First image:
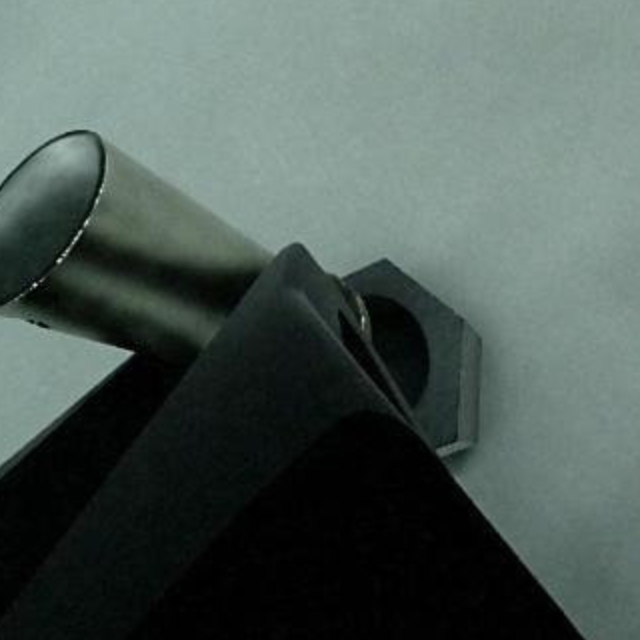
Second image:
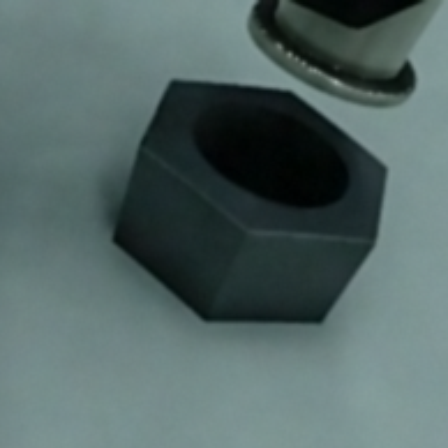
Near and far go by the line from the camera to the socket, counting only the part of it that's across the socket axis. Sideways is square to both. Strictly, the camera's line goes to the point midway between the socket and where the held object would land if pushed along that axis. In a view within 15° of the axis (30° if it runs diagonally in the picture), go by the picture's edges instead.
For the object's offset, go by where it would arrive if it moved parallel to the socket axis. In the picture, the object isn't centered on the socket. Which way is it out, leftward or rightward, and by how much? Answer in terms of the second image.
Rightward, 1 mm

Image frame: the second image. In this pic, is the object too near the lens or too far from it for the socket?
Too far

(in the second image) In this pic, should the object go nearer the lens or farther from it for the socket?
Nearer

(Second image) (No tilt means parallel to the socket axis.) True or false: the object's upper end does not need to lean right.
true

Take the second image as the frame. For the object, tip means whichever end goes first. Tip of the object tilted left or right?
Left
